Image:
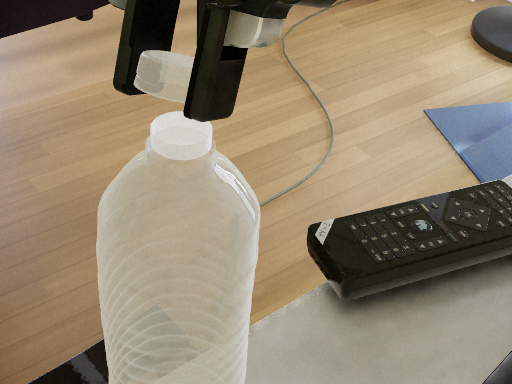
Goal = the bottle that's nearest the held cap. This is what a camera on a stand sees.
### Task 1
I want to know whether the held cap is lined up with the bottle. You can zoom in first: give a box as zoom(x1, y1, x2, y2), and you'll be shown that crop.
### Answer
zoom(110, 60, 240, 190)
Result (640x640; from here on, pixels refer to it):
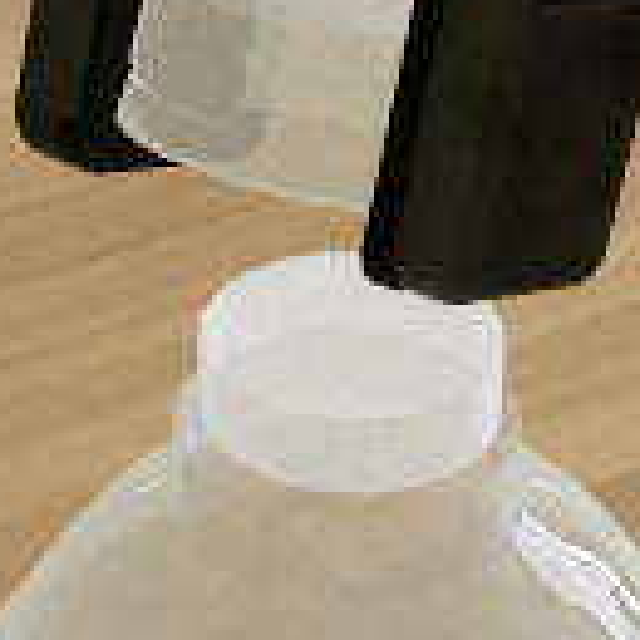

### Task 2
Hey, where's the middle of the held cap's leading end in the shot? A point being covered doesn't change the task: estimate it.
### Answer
(314, 158)

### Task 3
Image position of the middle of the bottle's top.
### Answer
(352, 332)

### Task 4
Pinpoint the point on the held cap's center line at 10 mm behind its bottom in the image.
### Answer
(342, 19)

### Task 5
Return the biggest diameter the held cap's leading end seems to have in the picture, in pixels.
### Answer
401 px

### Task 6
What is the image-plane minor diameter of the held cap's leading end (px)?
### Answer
86 px

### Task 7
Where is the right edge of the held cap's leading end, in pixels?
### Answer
(509, 199)

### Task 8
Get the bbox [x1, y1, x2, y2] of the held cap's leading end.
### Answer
[115, 100, 508, 220]

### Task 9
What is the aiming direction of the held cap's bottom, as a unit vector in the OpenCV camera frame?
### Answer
[-0.23, 0.92, 0.31]

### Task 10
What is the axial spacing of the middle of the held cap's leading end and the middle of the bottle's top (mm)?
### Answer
12.8 mm

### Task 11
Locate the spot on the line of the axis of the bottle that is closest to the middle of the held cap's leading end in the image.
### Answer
(354, 176)

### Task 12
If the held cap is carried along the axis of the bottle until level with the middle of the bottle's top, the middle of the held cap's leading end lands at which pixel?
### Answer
(313, 313)

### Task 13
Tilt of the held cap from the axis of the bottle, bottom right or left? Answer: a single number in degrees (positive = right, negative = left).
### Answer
-11

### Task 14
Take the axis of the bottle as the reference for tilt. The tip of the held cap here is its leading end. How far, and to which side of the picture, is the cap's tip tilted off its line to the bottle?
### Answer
11° to the left

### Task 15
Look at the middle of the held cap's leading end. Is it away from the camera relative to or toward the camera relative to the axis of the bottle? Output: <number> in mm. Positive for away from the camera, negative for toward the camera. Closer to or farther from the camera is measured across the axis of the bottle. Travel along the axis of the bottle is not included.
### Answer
+2.3

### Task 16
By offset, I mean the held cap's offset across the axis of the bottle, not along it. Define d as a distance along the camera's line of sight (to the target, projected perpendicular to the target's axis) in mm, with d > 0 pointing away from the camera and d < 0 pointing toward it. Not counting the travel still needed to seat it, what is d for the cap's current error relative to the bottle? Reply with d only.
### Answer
2.3

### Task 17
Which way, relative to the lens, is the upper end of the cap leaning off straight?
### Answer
Away from the lens
